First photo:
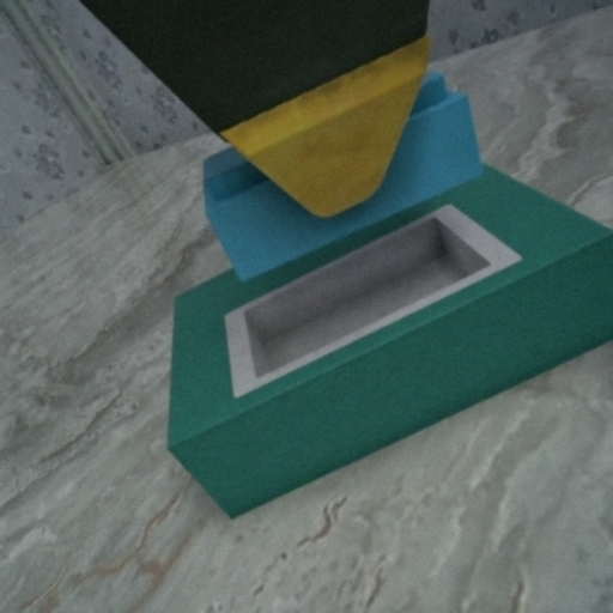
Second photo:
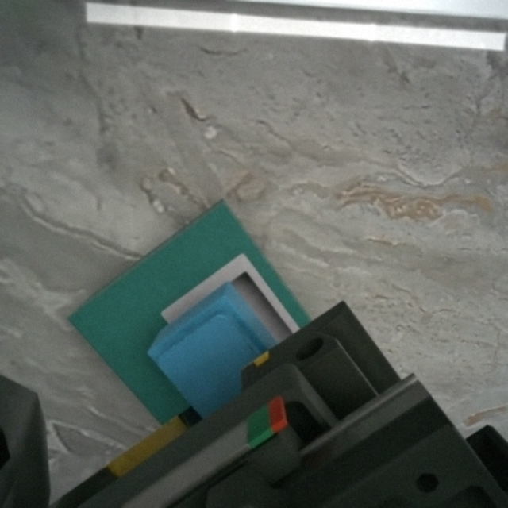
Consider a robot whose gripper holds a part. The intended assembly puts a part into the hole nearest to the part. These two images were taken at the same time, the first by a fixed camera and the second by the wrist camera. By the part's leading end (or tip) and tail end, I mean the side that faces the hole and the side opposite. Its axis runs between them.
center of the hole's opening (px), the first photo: (353, 290)
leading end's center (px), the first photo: (345, 210)
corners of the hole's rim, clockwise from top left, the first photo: (243, 311), (435, 216), (492, 264), (256, 379)
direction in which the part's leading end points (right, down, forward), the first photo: [0.36, 0.80, 0.48]
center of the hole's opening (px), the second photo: (259, 356)
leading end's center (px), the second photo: (247, 372)
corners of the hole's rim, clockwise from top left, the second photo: (177, 320), (245, 270), (336, 390), (271, 435)
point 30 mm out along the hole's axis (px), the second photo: (266, 392)
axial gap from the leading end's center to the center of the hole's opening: 22.1 mm
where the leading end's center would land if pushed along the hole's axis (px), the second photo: (243, 348)
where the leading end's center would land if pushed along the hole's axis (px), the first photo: (372, 275)
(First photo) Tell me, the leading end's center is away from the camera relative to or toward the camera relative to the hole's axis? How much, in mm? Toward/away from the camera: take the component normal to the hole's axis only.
away, 3.5 mm
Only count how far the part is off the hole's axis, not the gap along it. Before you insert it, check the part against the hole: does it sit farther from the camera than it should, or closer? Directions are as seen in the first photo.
Farther
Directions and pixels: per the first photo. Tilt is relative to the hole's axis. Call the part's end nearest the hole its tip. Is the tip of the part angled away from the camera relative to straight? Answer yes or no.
no
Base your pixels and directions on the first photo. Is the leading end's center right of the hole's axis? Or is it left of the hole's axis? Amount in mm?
right, 6.7 mm
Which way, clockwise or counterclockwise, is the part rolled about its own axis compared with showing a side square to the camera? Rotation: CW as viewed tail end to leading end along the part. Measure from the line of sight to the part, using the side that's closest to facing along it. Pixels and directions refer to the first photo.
counterclockwise
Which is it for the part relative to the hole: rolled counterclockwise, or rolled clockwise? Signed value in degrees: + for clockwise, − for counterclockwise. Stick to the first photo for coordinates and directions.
-1.1
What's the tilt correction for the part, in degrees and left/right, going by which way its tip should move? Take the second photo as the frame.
4.4° left
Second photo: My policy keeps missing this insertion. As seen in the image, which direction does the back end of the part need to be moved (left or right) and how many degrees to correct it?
Right, 4.4 degrees
